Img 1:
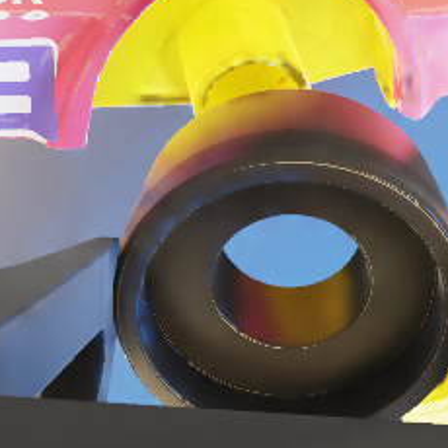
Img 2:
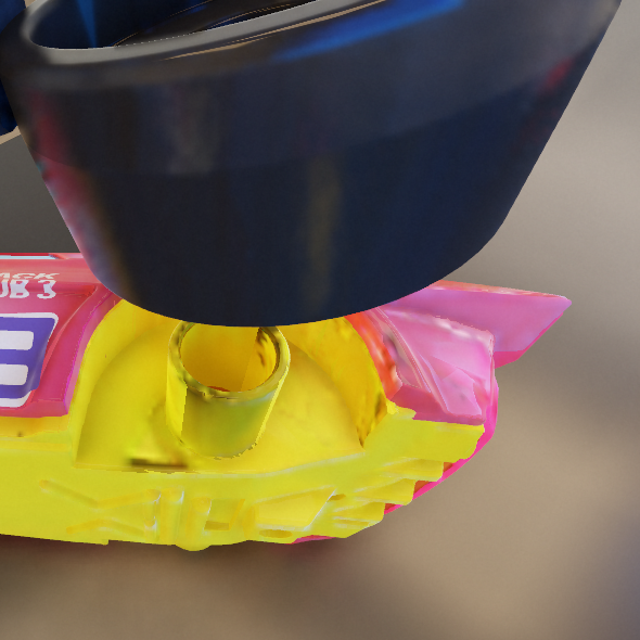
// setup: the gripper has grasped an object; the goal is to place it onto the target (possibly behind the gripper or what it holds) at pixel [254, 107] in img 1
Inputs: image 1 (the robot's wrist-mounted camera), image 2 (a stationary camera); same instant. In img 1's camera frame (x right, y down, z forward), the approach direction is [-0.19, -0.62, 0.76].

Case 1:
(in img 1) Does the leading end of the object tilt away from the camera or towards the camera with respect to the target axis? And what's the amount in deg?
Away, 10°
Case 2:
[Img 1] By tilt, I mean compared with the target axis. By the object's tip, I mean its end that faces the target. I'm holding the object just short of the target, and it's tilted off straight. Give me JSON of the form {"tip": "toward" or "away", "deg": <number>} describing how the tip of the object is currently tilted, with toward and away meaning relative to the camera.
{"tip": "away", "deg": 10}
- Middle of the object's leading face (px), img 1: (290, 225)
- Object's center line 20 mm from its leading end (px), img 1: (291, 303)
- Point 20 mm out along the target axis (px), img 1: (275, 177)
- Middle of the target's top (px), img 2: (228, 349)
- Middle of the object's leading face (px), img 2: (262, 191)
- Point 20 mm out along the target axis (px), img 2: (246, 265)
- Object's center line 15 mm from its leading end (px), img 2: (257, 48)
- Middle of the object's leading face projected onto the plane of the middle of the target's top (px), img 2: (228, 348)
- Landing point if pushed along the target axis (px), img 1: (254, 107)
